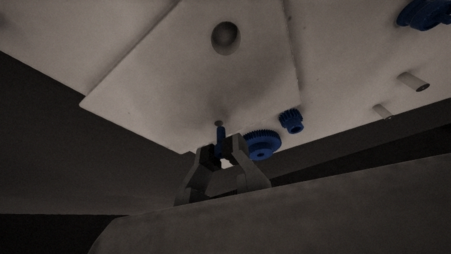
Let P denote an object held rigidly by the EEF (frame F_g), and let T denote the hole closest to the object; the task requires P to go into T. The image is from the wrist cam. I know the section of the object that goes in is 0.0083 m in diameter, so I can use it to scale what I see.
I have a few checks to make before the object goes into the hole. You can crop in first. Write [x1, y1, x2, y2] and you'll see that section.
[160, 60, 260, 160]
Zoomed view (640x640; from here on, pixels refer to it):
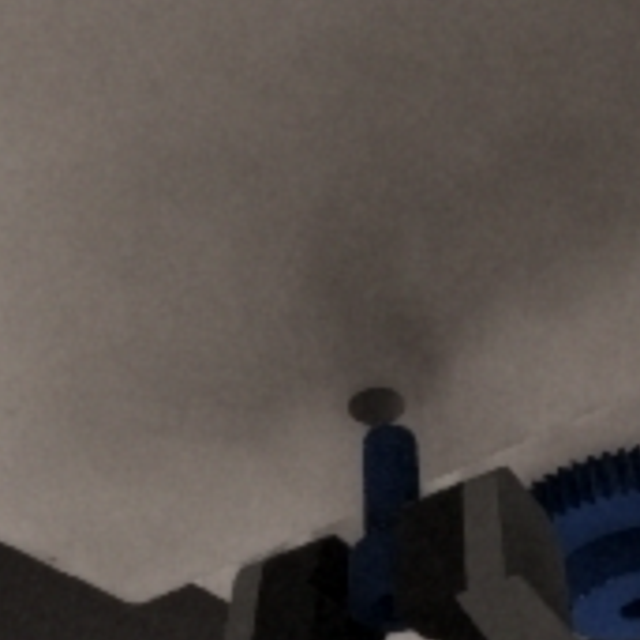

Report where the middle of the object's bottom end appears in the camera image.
(390, 441)

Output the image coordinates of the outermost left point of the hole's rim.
(348, 409)

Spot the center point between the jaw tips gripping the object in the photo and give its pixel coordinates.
(395, 533)

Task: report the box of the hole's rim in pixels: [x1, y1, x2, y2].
[348, 388, 405, 425]

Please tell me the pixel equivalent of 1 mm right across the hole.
6.4

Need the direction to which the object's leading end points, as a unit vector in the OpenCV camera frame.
[-0.07, -0.73, 0.68]

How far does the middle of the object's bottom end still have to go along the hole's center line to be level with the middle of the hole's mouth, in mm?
6.8 mm

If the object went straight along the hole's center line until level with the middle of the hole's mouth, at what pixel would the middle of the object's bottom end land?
(387, 407)

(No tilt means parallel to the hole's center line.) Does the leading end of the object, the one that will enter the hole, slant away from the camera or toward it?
away

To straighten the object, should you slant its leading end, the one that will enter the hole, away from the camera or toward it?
toward

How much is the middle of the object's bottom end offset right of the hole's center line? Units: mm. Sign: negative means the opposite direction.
1.6

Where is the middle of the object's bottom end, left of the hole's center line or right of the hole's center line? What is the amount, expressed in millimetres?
right, 1.6 mm

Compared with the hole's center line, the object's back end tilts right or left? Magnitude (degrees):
left, 0.8°

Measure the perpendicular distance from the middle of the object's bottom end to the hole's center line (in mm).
1.6 mm
